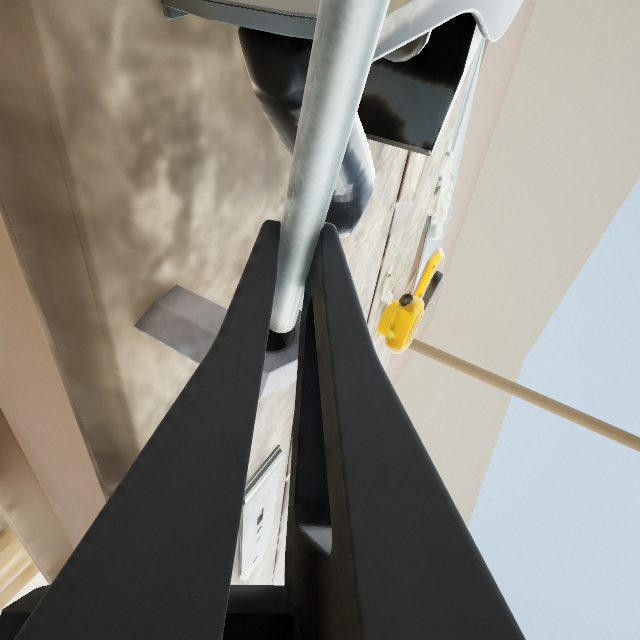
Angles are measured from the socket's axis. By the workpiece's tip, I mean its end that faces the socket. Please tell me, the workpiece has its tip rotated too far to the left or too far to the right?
Too far to the right.
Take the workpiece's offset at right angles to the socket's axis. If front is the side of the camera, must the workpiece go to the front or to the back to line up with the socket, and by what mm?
To the front, 1.8 mm.
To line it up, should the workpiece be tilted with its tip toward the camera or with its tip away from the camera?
Tilt it 3° with its tip away from the camera.
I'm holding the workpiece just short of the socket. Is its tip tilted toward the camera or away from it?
Toward the camera.
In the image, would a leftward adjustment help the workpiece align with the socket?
Yes
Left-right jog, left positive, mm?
1.8 mm
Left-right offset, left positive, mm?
-1.8 mm
